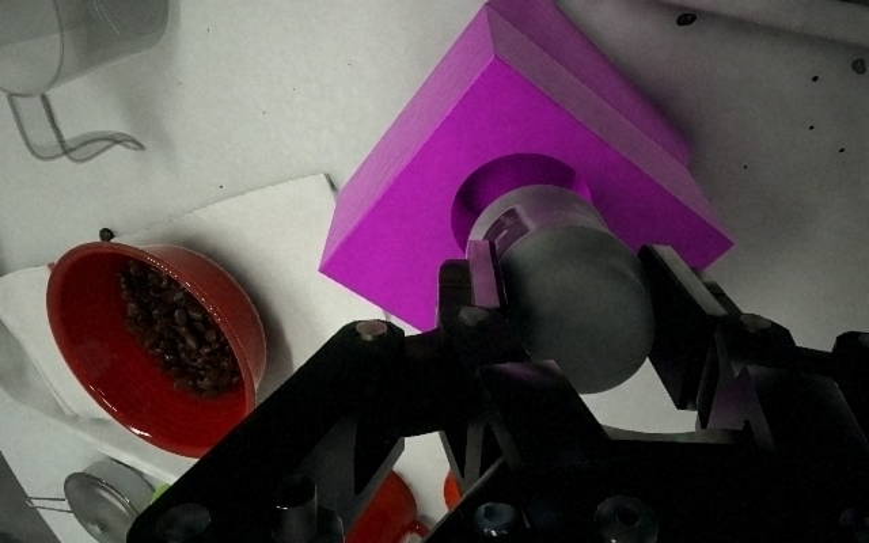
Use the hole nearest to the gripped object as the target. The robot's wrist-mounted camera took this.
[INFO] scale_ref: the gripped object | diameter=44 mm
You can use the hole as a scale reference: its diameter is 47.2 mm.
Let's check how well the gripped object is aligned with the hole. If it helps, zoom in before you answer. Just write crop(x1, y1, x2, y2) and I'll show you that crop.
crop(240, 0, 770, 530)
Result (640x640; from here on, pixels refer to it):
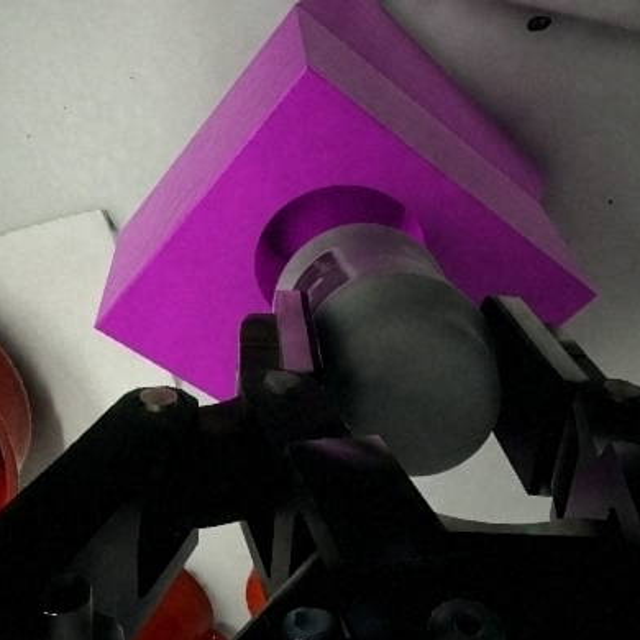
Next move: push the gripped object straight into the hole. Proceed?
No. Swing the gripped object's tail end 6° to the left and 20° further from the camera, pivoting on its leading end. Move the gripped object 3 mm to the left. Then slide it straight in.
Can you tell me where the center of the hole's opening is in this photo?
(339, 263)
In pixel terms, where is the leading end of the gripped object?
(359, 309)
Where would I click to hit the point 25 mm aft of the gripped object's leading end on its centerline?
(376, 335)
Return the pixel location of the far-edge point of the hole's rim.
(352, 331)
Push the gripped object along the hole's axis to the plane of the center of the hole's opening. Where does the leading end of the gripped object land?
(350, 259)
